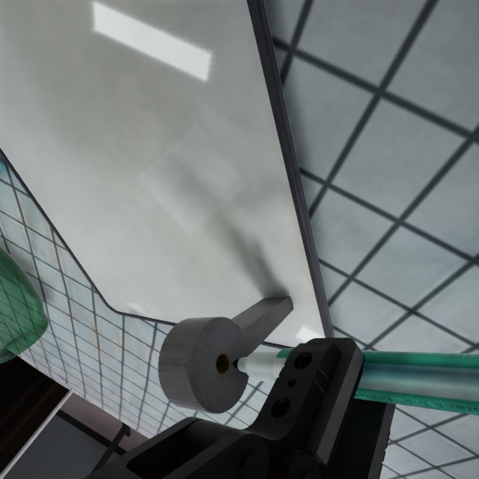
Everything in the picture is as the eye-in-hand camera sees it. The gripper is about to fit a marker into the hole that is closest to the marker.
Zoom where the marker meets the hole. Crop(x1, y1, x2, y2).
crop(190, 290, 300, 400)
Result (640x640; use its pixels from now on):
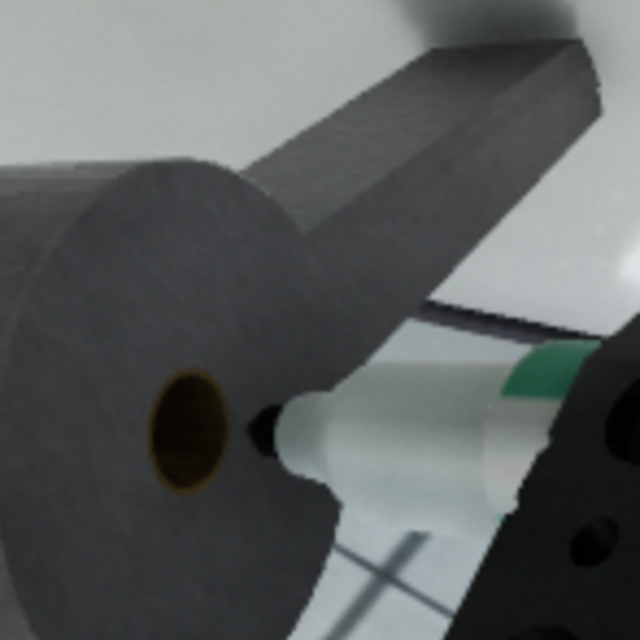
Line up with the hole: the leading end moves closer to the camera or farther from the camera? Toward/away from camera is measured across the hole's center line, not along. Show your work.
Leading end at (251, 430), hole at (189, 430)
Gap along the axis ≈ 1.8 mm
Pushed straight in, it lands at (234, 429)
Its miss has a component of 45.1 px farther from the camera
Scale that way ≈ 8.17 px/mm
Offset = 45.1 / 8.17 = 5.5 mm
So: Closer
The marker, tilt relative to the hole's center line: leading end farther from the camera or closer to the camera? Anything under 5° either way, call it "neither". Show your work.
If it were straight, the marker would be seen about 49° from end-on
It's seen about 38° from end-on
Its tail end leans 49 - 38 = 11° closer to the camera, so its leading end points farther from the camera
So: Farther
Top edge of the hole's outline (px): (194, 374)
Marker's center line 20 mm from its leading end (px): (416, 444)
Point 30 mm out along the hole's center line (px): (498, 453)
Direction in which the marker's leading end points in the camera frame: [-0.63, 0.21, 0.75]
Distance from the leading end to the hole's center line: 5.5 mm
